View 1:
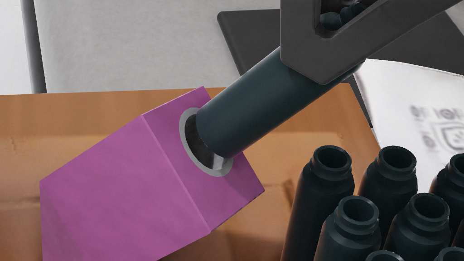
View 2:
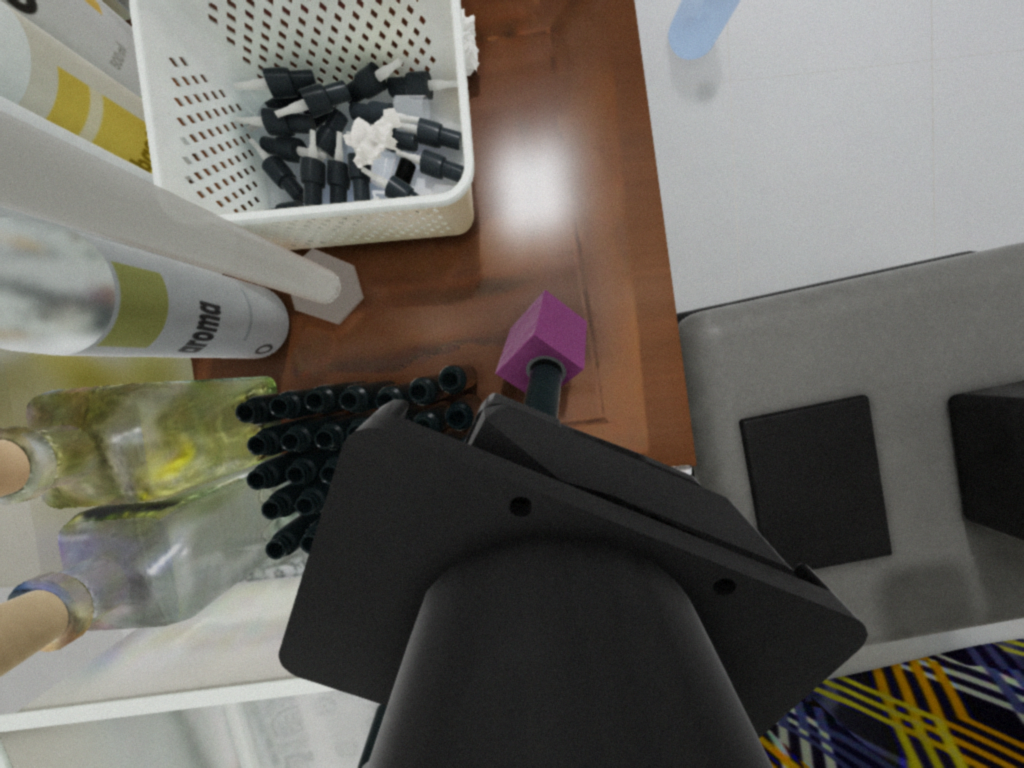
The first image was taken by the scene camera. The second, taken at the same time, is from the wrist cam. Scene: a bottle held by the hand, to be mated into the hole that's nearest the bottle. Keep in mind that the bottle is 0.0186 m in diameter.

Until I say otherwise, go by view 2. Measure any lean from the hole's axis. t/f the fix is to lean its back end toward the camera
false
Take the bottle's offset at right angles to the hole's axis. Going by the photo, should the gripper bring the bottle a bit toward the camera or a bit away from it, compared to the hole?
A bit away from the camera, 1 mm.
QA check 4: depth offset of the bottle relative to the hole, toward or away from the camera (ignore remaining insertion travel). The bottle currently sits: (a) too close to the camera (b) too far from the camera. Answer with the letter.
a
